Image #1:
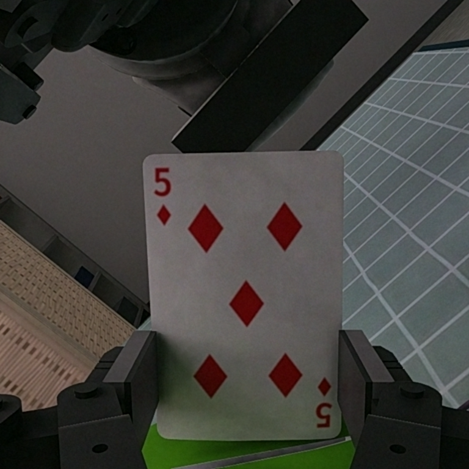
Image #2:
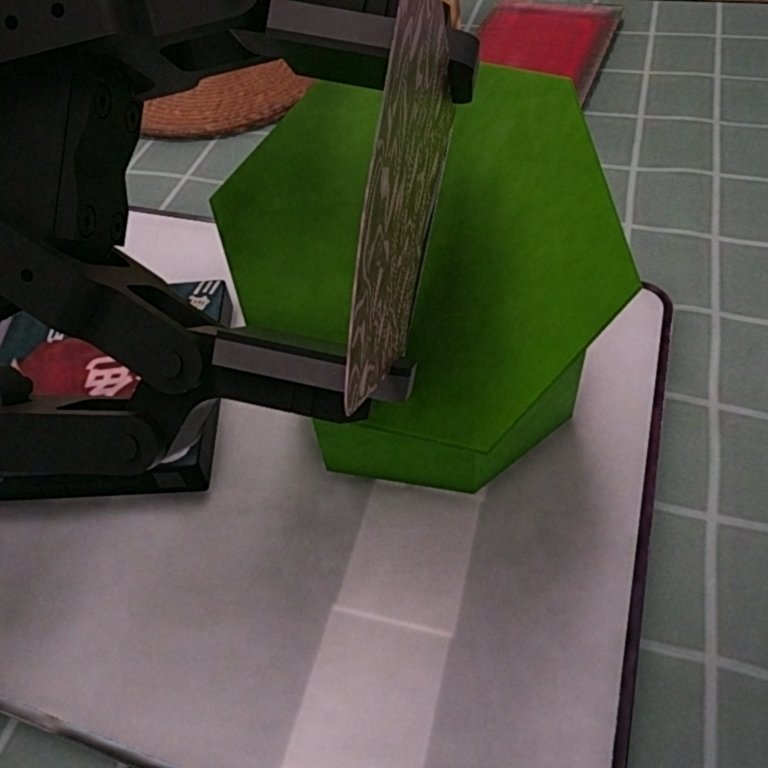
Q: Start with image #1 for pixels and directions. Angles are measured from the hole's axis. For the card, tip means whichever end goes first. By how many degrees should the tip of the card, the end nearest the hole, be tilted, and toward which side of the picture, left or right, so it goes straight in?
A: 11° to the right

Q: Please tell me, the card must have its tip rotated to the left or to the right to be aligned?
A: To the right.

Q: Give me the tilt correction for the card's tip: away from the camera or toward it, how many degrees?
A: Toward the camera, 2°

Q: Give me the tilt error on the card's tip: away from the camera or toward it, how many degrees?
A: Away from the camera, 2°

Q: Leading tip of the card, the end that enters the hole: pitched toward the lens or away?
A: Away

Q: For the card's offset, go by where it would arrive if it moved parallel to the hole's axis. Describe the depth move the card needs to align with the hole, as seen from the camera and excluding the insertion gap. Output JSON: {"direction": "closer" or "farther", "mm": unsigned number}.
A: {"direction": "closer", "mm": 1.6}
